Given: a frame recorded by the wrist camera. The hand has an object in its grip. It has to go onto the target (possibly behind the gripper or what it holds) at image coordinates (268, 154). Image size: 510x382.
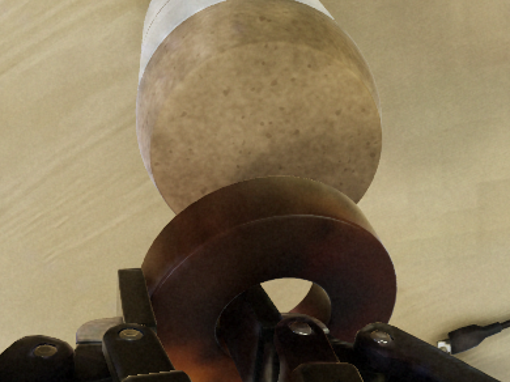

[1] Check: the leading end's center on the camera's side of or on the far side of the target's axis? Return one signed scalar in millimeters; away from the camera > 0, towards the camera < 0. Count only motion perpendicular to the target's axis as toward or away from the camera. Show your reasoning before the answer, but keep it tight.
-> Leading end at (260, 281), target at (268, 154)
Gap along the axis ≈ 28.1 mm
Pushed straight on, it lands at (251, 226)
Its miss has a component of 67.1 px away from the camera
Scale that way ≈ 2.55 px/mm
Offset = 67.1 / 2.55 = 26.3 mm
Answer: +26.3

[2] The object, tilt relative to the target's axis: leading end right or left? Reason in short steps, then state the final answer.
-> Leading end at (260, 281)
10 mm back along its center line: (267, 304)
If it were straight, that would be at (263, 304)
The difference has a component of 4.5 px right
At about 3.39 px/mm, that's 4.5 / 3.39 = 1.3 mm
Its tail end leans asin(1.3 / 10) = 7° that way, so its leading end points left
Answer: left

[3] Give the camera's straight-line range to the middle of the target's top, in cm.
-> 18.9 cm

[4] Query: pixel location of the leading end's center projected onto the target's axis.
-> (281, 205)
